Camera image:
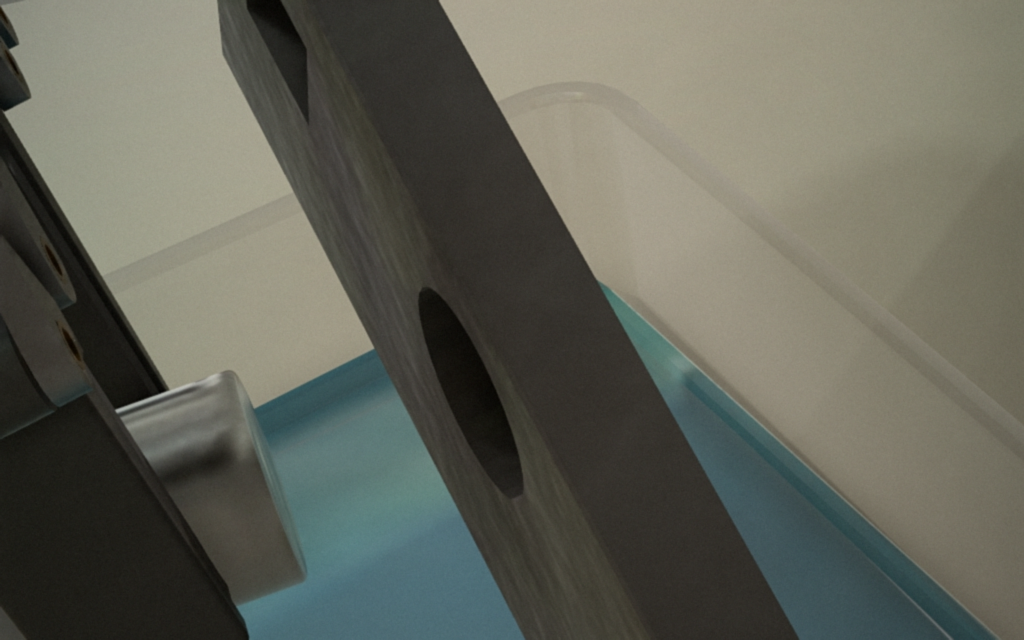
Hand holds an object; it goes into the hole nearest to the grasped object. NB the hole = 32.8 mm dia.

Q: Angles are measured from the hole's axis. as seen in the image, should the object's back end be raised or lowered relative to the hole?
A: it should be lowered.
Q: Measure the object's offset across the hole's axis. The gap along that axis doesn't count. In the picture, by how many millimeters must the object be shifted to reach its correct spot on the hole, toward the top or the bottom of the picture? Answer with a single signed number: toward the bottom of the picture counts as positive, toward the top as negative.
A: +1.0 mm
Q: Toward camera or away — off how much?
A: 2.1 mm away from the camera.
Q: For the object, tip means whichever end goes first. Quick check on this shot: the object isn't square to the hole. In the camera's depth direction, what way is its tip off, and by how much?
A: Toward the camera, 10.3°
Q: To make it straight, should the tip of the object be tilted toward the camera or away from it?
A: The tip should be tilted 10.3° away from the camera.
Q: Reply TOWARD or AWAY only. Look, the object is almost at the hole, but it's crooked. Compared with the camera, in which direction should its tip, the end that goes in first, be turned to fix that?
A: AWAY
